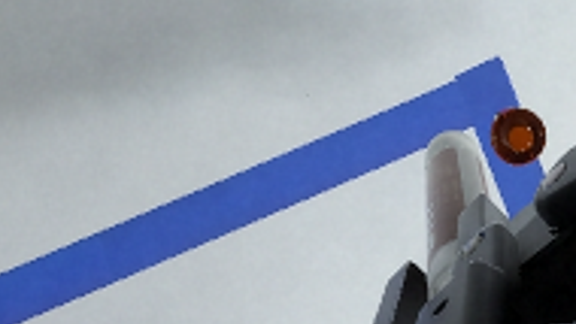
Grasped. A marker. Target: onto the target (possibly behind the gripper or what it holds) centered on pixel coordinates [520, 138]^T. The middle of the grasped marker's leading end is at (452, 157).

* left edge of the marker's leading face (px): (424, 158)
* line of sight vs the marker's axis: 18°
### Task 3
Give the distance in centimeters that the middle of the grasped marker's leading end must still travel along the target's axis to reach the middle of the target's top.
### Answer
Hard to tell when looking along the axis: about 0.20 to 2.90 cm. A look from the side would settle it.
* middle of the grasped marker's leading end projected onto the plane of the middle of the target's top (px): (451, 154)
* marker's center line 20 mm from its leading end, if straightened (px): (454, 169)
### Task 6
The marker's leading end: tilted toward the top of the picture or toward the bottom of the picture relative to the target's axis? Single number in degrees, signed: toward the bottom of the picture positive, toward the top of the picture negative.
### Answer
-8
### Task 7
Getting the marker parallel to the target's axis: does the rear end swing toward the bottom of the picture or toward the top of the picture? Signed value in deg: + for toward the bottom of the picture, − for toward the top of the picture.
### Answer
-8
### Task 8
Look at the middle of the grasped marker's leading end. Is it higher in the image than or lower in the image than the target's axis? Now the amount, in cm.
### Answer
0.47 cm lower
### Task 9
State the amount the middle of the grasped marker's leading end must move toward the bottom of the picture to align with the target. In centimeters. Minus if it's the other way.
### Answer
-0.47
